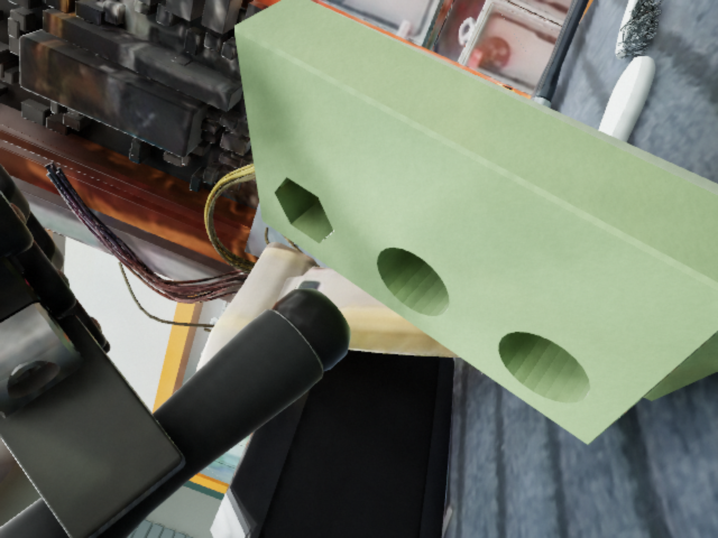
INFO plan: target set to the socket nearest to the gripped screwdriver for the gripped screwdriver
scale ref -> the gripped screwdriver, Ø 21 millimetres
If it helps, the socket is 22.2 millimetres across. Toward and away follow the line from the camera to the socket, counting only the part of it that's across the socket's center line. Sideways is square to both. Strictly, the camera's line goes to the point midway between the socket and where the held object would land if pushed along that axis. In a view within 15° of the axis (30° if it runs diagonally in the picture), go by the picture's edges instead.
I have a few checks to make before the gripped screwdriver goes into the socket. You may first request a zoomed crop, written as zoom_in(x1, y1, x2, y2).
zoom_in(140, 138, 540, 538)
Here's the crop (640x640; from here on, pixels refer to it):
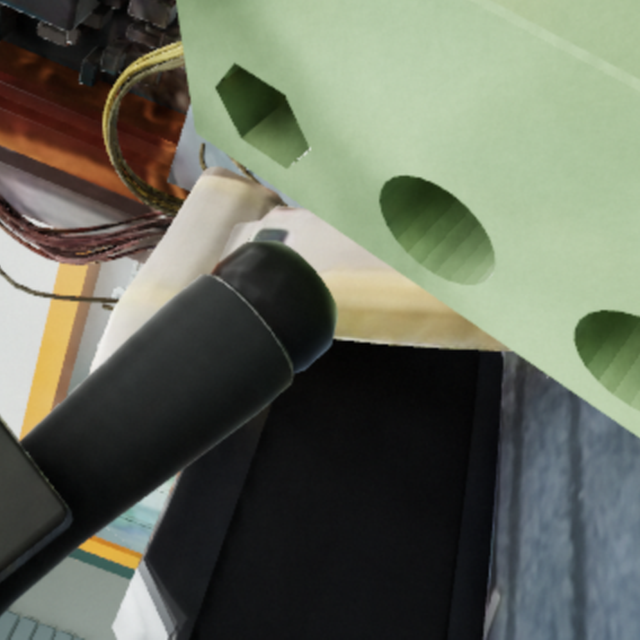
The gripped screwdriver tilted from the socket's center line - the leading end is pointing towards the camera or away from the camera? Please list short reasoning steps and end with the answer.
Leading end at (309, 275)
30 mm back along its center line: (156, 404)
If it were straight, that would be at (170, 415)
The difference has a component of 3.6 px away from the camera
At about 1.54 px/mm, that's 3.6 / 1.54 = 2.3 mm
Its tail end leans asin(2.3 / 30) = 4° that way, so its leading end points towards the camera
Answer: towards
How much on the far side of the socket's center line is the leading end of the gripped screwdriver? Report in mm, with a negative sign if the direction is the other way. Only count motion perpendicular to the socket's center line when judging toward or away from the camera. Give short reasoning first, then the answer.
Leading end at (309, 275), socket at (435, 231)
Gap along the axis ≈ 17.7 mm
Pushed straight in, it lands at (378, 206)
Its miss has a component of 20.8 px away from the camera
Scale that way ≈ 3.18 px/mm
Offset = 20.8 / 3.18 = 6.5 mm
Answer: +6.5
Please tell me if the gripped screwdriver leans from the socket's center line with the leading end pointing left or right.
right
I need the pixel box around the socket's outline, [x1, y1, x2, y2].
[379, 175, 495, 285]
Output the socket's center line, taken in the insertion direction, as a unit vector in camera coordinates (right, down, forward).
[0.62, -0.61, 0.48]
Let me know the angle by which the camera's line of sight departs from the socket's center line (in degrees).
58°
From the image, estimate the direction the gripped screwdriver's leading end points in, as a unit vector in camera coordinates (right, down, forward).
[0.71, -0.58, 0.41]
